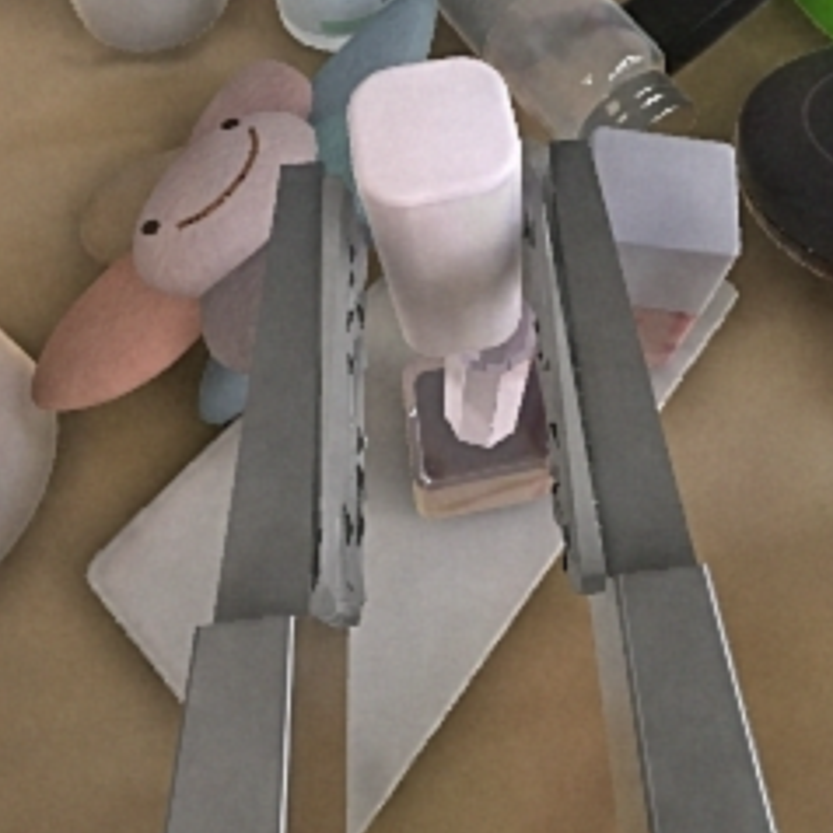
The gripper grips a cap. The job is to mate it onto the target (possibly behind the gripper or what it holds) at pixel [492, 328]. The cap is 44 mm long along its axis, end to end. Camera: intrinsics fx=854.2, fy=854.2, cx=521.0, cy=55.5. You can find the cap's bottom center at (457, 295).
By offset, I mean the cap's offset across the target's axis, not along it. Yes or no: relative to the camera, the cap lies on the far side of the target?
No
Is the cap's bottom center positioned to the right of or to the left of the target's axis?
left
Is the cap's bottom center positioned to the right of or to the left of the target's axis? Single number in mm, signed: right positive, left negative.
-5.4
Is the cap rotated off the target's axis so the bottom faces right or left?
right
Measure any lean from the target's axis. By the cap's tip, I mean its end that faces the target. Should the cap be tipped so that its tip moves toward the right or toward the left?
Its tip should move toward the left.
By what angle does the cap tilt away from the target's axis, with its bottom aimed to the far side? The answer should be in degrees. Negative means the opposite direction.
+1
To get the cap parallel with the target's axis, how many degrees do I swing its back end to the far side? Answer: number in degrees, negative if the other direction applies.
+1
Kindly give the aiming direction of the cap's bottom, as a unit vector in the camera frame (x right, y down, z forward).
[0.00, 0.61, 0.79]
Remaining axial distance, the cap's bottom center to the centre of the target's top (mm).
14.8 mm
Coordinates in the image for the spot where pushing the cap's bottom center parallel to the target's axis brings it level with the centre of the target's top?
(456, 335)
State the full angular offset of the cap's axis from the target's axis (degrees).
4°
